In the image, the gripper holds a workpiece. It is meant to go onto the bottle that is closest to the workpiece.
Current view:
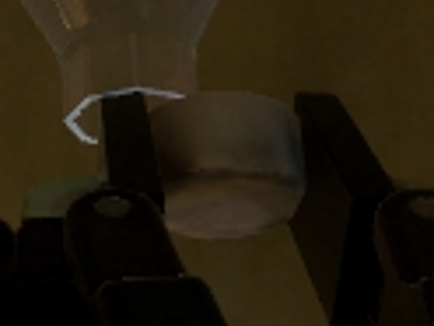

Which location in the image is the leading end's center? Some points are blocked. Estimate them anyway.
[215, 131]

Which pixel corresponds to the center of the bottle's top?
[131, 119]

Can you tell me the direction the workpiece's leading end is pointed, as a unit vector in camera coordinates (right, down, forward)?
[0.00, -0.91, 0.42]

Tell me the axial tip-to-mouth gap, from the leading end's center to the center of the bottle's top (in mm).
4 mm

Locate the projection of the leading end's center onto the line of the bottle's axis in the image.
[132, 138]

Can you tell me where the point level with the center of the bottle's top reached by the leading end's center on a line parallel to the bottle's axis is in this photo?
[213, 111]

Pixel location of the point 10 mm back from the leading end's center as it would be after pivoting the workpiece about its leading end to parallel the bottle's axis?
[221, 186]

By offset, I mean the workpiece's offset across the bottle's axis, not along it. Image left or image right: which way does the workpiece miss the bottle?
Image right

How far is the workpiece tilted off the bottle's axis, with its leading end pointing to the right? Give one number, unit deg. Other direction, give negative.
+2

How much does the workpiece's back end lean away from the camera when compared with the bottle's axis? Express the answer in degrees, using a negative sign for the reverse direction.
-4
